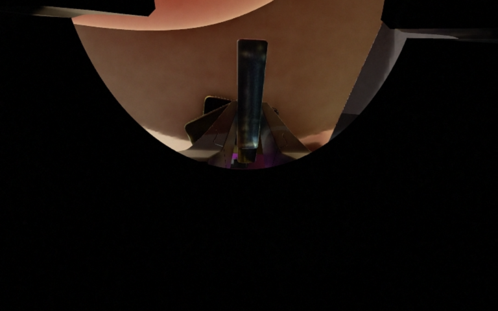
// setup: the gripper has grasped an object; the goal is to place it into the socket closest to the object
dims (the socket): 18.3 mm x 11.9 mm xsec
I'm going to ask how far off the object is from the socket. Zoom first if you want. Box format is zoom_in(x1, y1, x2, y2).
zoom_in(200, 90, 300, 190)
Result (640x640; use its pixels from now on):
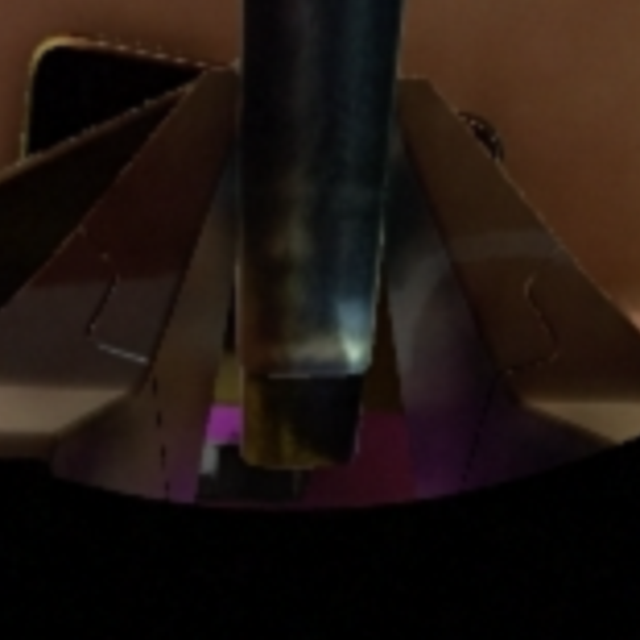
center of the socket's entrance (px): [237, 471]
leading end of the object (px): [298, 449]
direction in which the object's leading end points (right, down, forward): [-0.05, 0.78, 0.62]
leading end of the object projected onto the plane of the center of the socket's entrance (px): [296, 482]
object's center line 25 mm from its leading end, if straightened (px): [304, 301]
